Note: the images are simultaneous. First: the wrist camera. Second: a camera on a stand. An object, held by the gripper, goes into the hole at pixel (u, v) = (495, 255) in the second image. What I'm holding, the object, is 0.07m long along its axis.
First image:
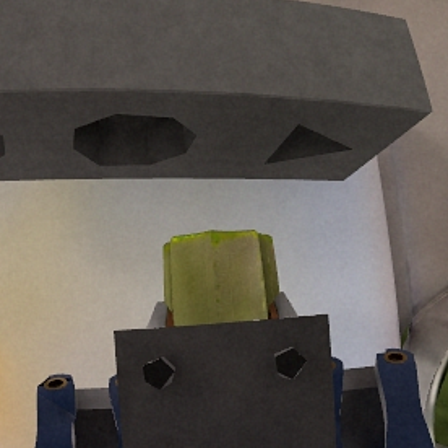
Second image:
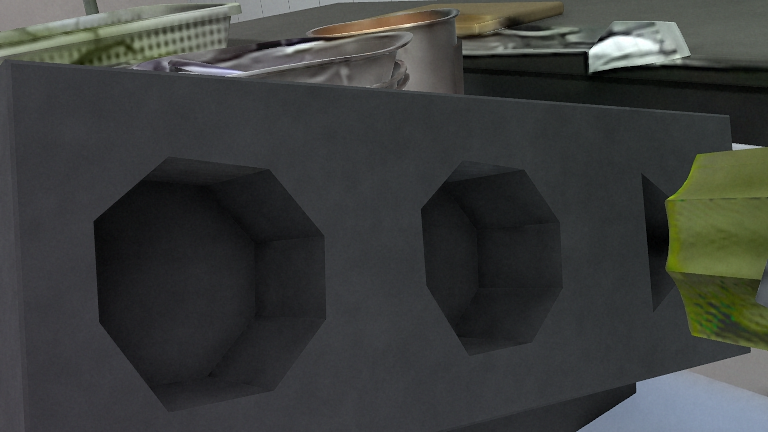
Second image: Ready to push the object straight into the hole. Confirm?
Not yet. Swing the object's rear end 5 deg toward the top of the picture, pivoting on its leading end. Move the object 27.3 mm nearer to the camera. Then push it straight in.
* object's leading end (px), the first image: (214, 238)
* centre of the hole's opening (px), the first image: (131, 142)
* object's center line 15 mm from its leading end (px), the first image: (218, 282)
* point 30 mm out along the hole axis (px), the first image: (135, 223)
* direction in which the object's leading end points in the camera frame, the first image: [-0.07, -0.99, 0.13]
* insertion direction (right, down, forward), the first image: [-0.07, -0.97, 0.22]
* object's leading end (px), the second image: (710, 243)
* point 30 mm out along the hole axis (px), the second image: (603, 250)
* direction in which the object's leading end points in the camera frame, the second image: [-0.60, -0.01, 0.80]
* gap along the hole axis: 36.0 mm
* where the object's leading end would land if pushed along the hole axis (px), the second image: (575, 250)
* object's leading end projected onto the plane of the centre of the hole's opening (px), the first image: (205, 144)

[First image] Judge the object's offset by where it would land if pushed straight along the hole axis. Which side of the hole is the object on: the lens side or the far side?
the far side

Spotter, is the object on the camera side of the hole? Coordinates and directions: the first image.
No
